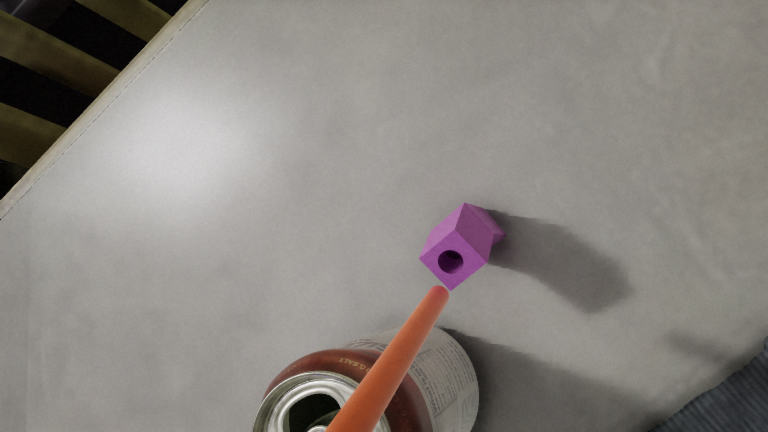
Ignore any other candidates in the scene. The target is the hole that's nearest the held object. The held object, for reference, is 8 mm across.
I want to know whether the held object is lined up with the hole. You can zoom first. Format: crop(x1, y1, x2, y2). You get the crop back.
crop(390, 240, 510, 360)
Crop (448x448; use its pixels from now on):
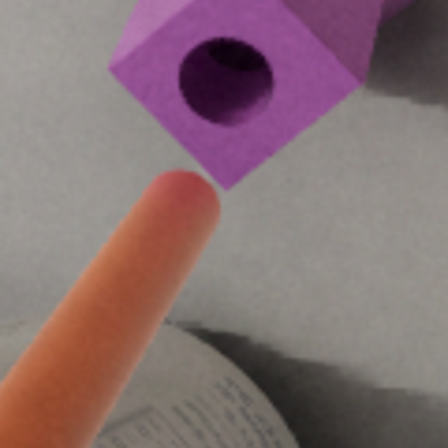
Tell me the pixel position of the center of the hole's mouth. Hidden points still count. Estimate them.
(226, 82)
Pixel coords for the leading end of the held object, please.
(181, 208)
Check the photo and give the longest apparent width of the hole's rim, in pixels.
97 px
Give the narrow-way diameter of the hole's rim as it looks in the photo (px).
87 px
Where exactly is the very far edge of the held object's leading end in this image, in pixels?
(168, 244)
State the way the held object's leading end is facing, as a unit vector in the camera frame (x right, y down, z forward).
[0.22, -0.11, 0.97]
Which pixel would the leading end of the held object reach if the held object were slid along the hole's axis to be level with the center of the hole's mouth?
(224, 79)
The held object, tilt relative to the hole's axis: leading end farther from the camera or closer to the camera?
farther
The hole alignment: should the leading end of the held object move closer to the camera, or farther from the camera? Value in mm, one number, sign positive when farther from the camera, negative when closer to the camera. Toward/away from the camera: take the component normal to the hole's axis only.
0.2
